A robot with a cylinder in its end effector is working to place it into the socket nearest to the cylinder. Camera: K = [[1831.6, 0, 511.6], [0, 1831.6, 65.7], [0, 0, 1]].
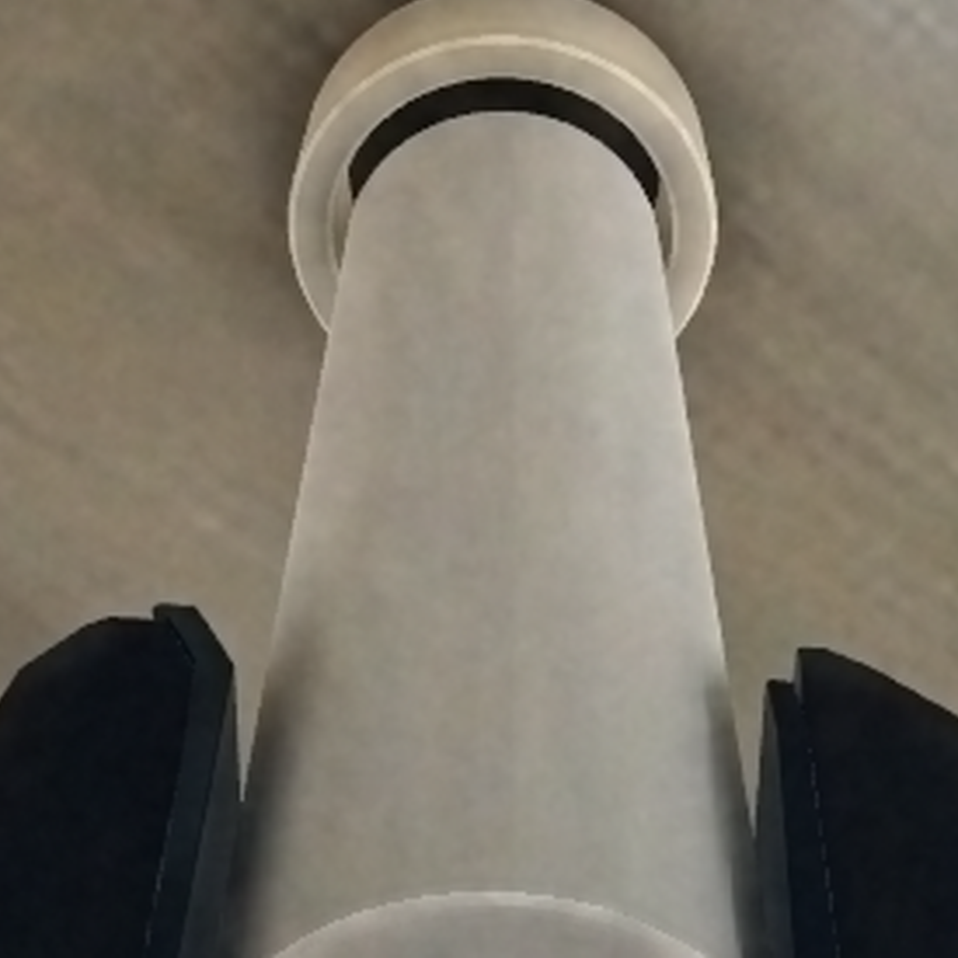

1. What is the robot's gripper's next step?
It's lined up and straight, so push it straight in.

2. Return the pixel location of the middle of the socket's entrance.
x=502, y=237

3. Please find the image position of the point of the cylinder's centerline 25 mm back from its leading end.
x=499, y=398

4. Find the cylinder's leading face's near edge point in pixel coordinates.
x=508, y=109

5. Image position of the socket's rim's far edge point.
x=496, y=386

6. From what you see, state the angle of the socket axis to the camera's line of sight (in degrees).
27.8

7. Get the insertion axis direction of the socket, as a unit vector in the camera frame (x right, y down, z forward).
[0.01, -0.38, 0.92]

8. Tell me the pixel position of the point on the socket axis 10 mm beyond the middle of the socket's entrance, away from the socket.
x=500, y=289

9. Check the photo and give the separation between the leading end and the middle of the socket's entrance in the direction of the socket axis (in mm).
2.9

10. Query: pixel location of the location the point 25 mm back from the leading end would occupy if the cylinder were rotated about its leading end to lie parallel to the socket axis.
x=497, y=399

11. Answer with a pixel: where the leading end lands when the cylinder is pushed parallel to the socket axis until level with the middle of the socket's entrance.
x=503, y=238
